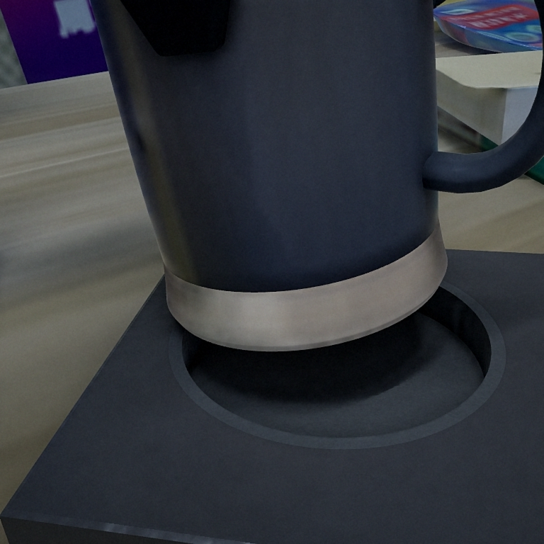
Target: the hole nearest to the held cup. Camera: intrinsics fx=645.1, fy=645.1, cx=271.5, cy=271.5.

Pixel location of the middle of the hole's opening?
[333, 332]

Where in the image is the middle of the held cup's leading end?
[305, 278]

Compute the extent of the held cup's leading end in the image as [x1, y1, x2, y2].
[173, 224, 444, 355]

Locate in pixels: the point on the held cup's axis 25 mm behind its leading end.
[292, 201]

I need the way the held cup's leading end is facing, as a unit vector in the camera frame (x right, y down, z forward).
[0.17, 0.88, 0.44]

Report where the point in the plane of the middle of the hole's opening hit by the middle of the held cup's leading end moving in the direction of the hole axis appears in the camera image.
[305, 297]

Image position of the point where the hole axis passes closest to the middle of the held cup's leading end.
[333, 312]

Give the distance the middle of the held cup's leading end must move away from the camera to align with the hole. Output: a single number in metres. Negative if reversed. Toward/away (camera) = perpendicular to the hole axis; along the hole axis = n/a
-0.0187

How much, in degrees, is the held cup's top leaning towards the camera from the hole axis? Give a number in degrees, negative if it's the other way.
-2.1

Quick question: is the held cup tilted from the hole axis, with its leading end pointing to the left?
No

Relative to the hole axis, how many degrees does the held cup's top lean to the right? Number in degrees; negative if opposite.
-7.5
